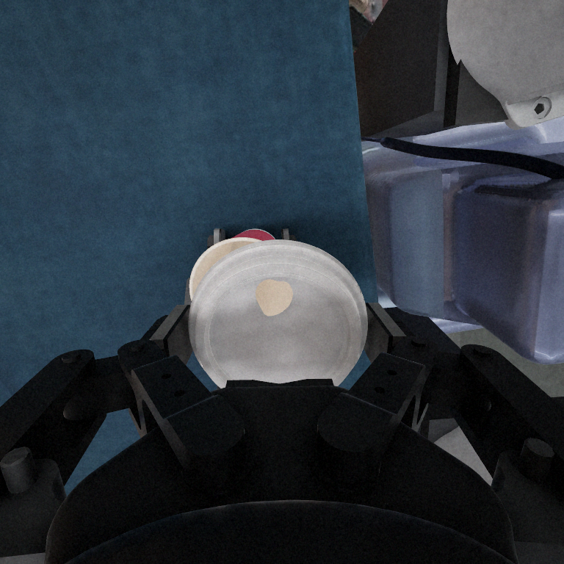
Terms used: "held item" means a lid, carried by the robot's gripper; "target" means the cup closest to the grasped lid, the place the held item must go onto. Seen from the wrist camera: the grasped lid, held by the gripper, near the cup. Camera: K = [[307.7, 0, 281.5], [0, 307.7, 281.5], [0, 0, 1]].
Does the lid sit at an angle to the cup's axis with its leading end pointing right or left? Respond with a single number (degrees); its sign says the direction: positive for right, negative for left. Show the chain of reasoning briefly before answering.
Leading end at (278, 326)
10 mm back along its center line: (278, 337)
If it were straight, that would be at (278, 337)
The difference has a component of 0.3 px right
At about 2.27 px/mm, that's 0.3 / 2.27 = 0.1 mm
Its tail end leans asin(0.1 / 10) = 1° that way, so its leading end points left
So: -1

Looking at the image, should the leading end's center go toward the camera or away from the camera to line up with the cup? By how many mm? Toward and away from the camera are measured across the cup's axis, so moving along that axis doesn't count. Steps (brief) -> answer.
Leading end at (278, 326), cup at (244, 292)
Gap along the axis ≈ 76.3 mm
Pushed straight on, it lands at (279, 274)
Its miss has a component of 22.9 px toward the camera
Scale that way ≈ 1.32 px/mm
Offset = 22.9 / 1.32 = 17.3 mm
So: 17.3 mm away

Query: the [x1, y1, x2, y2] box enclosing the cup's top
[188, 237, 299, 340]

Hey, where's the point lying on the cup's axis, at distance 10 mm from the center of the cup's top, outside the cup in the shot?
(242, 297)

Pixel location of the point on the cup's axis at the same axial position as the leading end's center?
(226, 350)
